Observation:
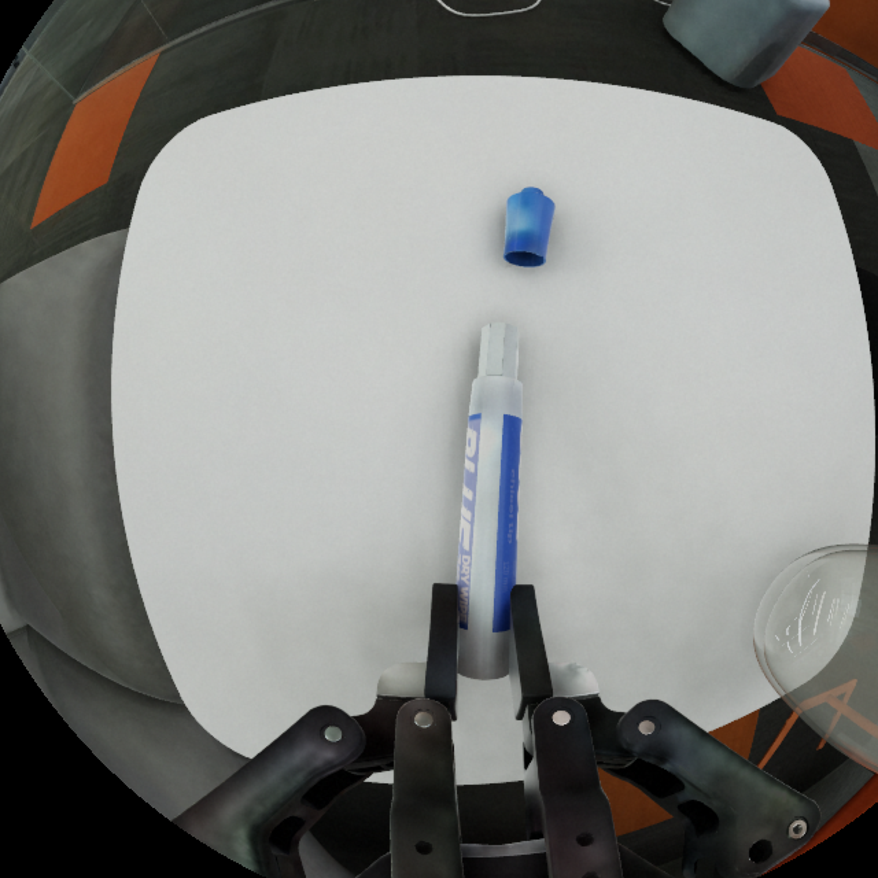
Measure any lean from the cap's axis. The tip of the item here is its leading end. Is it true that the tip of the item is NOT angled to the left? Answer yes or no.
no

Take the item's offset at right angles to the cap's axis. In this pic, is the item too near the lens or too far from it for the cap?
Too near

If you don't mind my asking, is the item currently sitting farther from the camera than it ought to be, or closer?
closer

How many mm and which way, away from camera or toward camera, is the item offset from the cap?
3.3 mm toward the camera.

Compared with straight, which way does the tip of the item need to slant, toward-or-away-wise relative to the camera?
Toward the camera

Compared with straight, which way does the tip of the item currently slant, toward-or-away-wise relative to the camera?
Away from the camera

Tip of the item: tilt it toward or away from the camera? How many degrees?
Toward, 14°

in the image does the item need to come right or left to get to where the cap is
right
